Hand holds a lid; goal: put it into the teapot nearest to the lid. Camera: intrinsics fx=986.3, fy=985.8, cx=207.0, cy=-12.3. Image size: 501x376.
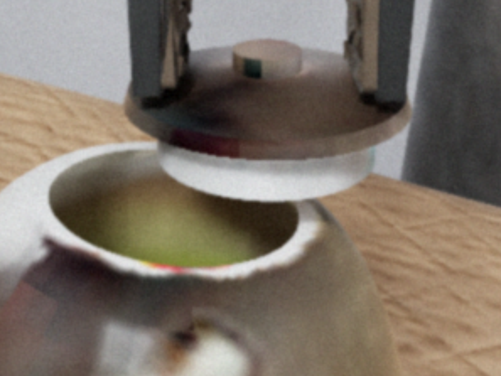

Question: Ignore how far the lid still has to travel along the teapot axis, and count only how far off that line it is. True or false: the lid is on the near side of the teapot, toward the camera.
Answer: False
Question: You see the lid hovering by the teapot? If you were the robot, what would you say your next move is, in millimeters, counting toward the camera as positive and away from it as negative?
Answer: +7.1 mm
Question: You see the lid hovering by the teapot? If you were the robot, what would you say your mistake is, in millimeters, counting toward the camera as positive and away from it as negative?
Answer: -7.1 mm
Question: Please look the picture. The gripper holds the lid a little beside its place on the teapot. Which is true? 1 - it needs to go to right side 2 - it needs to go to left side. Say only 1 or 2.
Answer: 2
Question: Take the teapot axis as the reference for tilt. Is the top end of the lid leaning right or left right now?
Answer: Left
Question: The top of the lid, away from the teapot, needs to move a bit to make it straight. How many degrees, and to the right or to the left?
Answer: 6° to the right
